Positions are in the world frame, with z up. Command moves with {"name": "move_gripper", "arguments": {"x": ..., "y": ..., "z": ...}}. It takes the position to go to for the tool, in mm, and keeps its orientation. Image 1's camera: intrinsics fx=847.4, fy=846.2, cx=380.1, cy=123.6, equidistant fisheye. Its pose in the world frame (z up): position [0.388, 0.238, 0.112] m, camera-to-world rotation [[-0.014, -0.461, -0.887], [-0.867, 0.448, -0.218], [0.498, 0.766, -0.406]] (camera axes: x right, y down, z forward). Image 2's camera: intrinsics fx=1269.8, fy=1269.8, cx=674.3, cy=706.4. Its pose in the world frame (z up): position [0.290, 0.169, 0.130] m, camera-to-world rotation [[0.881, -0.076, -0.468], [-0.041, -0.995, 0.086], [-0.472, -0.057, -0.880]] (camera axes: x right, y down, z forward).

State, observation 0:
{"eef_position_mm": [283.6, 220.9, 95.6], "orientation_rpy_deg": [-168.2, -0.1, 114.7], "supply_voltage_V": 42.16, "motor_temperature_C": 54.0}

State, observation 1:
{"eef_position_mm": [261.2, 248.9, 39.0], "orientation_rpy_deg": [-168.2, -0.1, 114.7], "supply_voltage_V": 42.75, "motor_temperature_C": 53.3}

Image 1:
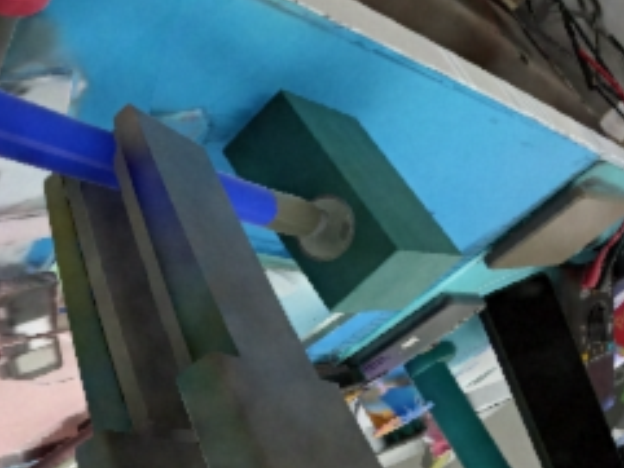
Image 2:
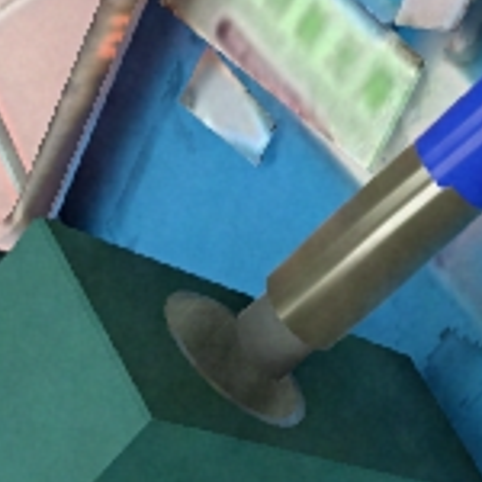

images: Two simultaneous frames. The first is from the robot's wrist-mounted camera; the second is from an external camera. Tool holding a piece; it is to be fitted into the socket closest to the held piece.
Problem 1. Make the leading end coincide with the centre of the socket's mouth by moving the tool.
{"name": "move_gripper", "arguments": {"x": 260.1, "y": 247.3, "z": 41.1}}

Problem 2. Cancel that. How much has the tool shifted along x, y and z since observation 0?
[-22.4, 28.0, -56.6]

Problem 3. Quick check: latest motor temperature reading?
53.3 C
